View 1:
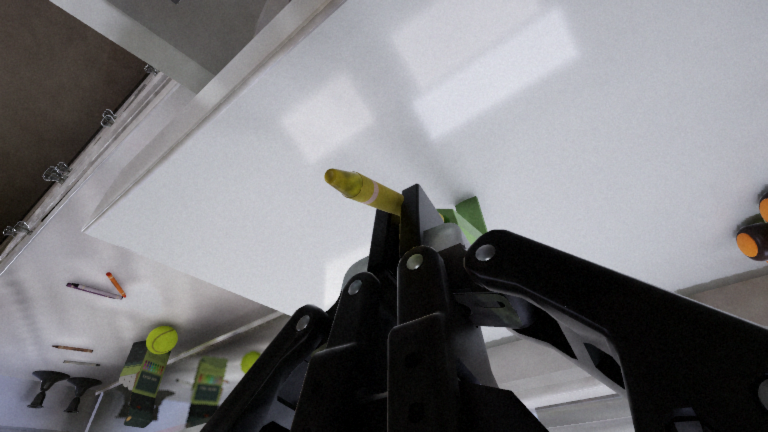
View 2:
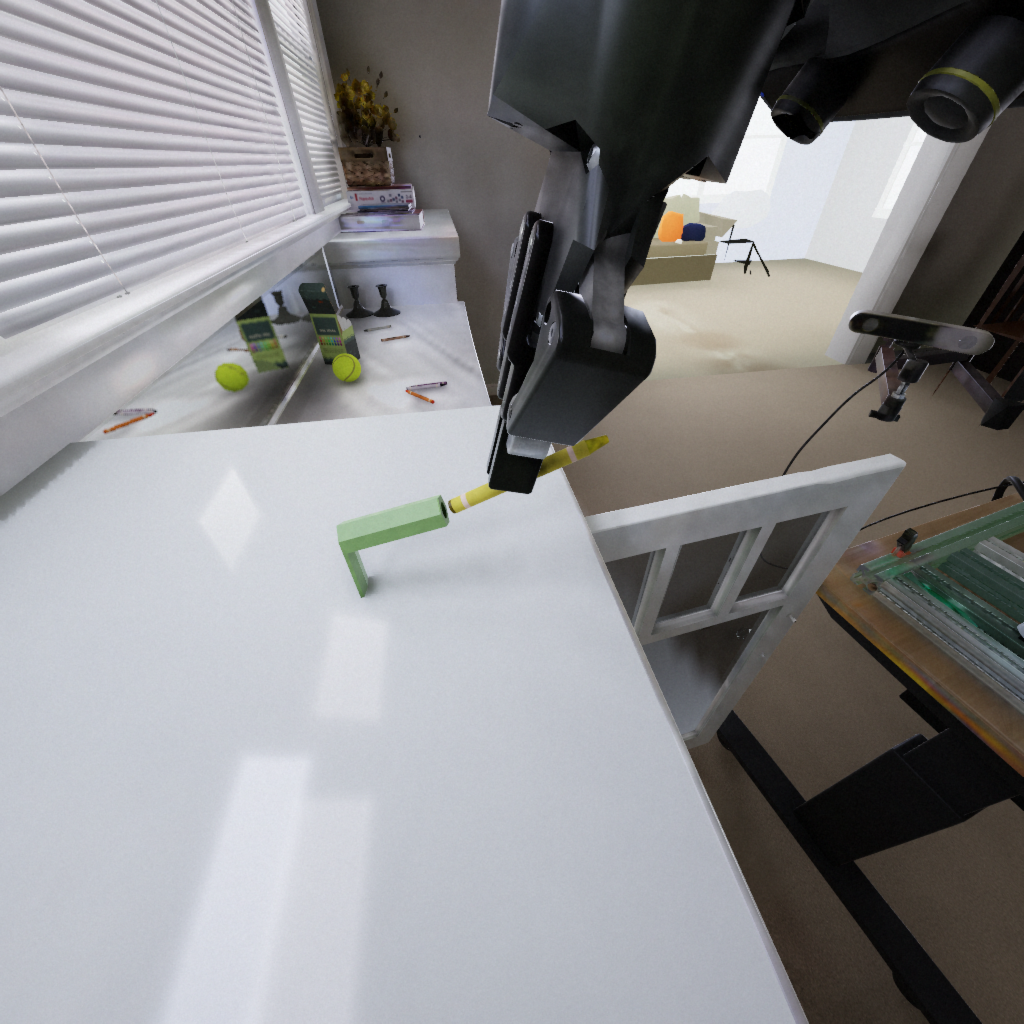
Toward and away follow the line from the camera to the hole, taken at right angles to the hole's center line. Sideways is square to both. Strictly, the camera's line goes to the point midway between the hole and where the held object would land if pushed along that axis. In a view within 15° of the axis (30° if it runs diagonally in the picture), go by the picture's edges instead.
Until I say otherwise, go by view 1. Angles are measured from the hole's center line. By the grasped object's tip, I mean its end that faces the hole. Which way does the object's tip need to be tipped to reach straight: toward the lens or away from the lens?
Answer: Toward the lens, by 12°.

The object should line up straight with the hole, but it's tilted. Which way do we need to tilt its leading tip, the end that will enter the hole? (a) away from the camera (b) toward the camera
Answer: b

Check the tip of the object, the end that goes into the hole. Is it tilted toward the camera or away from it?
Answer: Away from it

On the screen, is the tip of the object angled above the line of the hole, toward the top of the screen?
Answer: Yes

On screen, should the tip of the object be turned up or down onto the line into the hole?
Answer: down

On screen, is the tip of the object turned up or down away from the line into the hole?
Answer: up
